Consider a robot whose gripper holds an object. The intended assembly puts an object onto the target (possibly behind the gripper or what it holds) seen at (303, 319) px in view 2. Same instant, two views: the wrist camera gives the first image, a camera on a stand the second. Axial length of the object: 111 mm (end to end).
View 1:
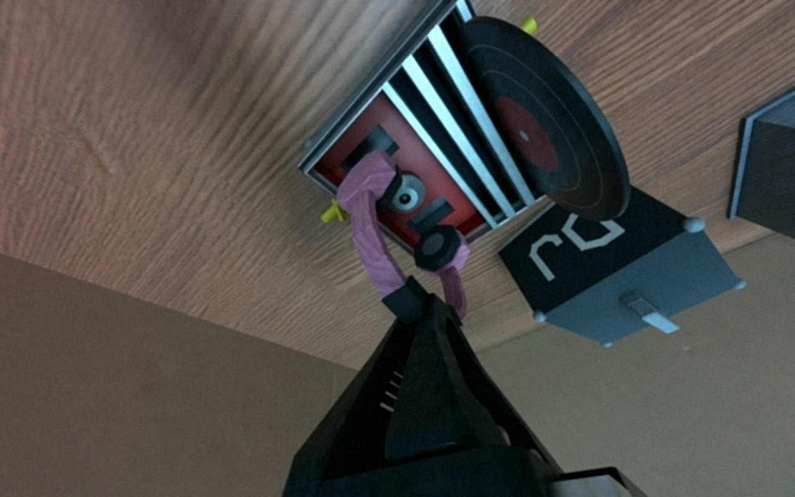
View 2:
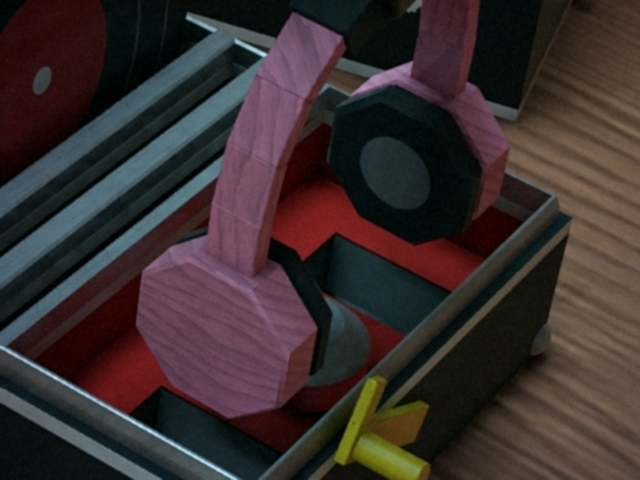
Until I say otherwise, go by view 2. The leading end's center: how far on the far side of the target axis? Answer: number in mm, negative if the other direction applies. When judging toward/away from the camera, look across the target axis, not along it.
+1

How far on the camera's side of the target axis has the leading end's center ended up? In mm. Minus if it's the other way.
-1
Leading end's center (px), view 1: (406, 207)
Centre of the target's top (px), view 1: (405, 199)
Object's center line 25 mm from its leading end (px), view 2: (331, 223)
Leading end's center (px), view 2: (318, 294)

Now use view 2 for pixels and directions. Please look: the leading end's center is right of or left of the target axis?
Right

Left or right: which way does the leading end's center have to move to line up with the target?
Left
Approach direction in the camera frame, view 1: [-0.11, -0.67, 0.73]
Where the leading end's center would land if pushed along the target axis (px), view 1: (404, 201)

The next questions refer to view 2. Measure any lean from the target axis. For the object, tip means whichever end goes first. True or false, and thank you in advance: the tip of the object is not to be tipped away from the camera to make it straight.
True

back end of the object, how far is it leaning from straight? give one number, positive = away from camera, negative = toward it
-2°
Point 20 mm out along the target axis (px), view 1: (408, 211)
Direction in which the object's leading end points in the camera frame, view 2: [-0.13, 0.75, 0.65]
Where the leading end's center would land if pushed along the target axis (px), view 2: (314, 318)

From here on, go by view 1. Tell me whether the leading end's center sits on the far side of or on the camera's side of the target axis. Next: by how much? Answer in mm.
3 mm to the far side

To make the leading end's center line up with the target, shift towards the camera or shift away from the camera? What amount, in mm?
3 mm towards
